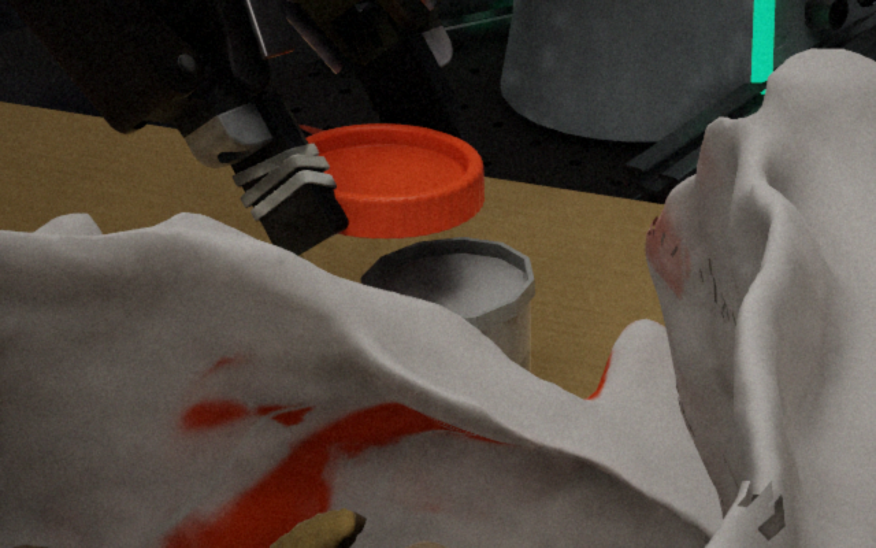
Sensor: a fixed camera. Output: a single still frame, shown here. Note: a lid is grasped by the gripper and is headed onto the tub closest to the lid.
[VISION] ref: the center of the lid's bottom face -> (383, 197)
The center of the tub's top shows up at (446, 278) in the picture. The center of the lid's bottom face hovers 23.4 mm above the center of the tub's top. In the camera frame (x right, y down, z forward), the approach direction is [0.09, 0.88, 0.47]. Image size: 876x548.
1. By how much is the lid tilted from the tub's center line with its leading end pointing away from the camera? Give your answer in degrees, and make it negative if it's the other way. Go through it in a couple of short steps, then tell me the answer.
If it were straight, the lid would be seen about 64° from end-on
It's seen about 66° from end-on
Its back end leans 66 - 64 = 2° farther from the camera, so its leading end points closer to the camera
So: -2
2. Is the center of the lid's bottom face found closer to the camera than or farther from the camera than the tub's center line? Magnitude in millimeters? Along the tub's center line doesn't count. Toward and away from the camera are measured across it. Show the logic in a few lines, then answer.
Leading end at (383, 197), tub at (446, 278)
Gap along the axis ≈ 23.4 mm
Pushed straight on, it lands at (392, 277)
Its miss has a component of 6.3 px farther from the camera
Scale that way ≈ 1.83 px/mm
Offset = 6.3 / 1.83 = 3.4 mm
So: farther, 3.4 mm
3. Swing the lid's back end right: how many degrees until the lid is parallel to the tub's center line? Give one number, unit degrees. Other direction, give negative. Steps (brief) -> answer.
Leading end at (383, 197)
10 mm back along its center line: (383, 160)
If it were straight, that would be at (379, 161)
The difference has a component of 4.5 px right
At about 3.97 px/mm, that's 4.5 / 3.97 = 1.1 mm
Its back end leans asin(1.1 / 10) = 6° that way, so its leading end points left
So: -6
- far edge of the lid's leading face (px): (379, 157)
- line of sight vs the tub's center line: 62°
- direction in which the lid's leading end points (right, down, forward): [-0.02, 0.90, 0.43]
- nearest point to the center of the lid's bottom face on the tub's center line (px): (438, 197)
